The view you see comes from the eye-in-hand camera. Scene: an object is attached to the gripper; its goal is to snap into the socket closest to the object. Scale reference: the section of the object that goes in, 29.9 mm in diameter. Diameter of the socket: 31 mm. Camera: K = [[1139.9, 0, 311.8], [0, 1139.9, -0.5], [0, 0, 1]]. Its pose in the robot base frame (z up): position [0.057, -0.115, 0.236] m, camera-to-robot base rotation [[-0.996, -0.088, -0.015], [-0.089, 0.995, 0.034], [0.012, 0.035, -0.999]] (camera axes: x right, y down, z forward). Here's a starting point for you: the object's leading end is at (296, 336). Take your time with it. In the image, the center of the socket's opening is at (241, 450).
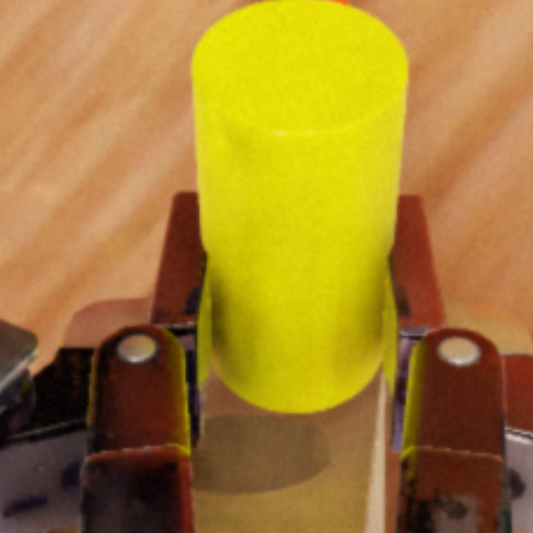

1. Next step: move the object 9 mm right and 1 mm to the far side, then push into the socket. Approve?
No. That move goes the wrong way. Swing the object's rear end 34.1 deg to the far side, pivoting on its leading end. Shift the object 9 mm left and 1 mm to the far side. Then slide it straight in.
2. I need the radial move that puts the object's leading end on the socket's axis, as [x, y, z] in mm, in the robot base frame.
[9.2, 0.8, -0.3]
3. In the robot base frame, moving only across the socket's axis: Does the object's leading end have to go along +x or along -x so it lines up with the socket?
+x
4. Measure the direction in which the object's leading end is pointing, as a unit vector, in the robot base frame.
[-0.06, 0.83, -0.56]
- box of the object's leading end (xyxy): [207, 267, 385, 415]
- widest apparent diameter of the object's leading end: 177 px
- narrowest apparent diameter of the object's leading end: 146 px
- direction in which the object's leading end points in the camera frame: [-0.02, 0.81, 0.59]
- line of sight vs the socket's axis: 66.4 deg
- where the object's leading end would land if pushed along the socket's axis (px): (296, 451)
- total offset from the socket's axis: 9 mm
